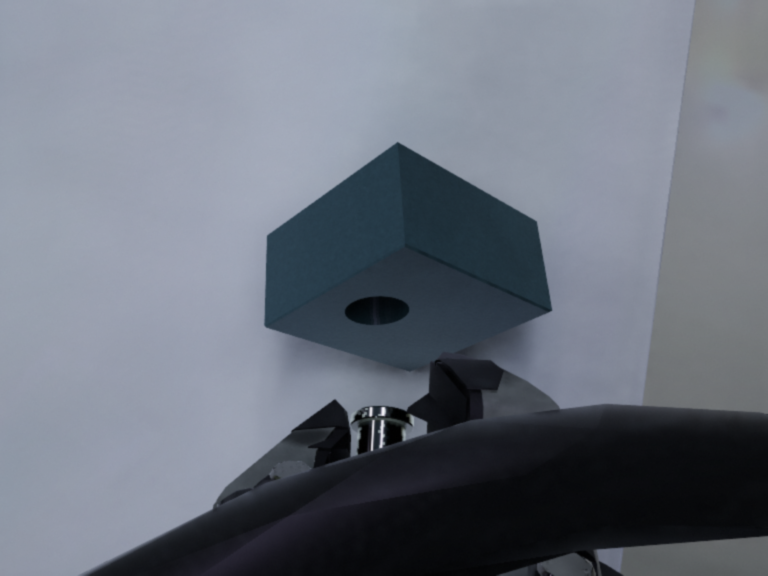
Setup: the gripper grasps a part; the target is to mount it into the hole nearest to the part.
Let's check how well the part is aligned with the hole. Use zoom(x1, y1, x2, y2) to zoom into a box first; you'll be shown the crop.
zoom(260, 250, 560, 550)
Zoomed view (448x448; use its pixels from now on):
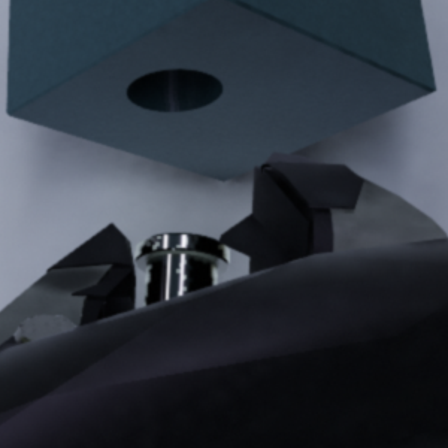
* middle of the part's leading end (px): (182, 248)
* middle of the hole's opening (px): (174, 91)
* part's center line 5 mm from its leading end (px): (181, 277)
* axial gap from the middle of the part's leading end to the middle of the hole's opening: 33.0 mm
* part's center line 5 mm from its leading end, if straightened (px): (184, 277)
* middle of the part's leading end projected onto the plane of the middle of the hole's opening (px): (174, 72)
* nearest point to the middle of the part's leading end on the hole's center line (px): (183, 262)
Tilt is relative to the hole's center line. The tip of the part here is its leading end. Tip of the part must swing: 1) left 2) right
1
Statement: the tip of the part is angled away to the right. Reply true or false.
true
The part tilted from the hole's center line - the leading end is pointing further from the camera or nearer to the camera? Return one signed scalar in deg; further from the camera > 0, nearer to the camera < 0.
1
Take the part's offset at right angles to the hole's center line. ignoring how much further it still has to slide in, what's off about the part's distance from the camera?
it's too close
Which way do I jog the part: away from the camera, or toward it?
away
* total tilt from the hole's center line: 6°
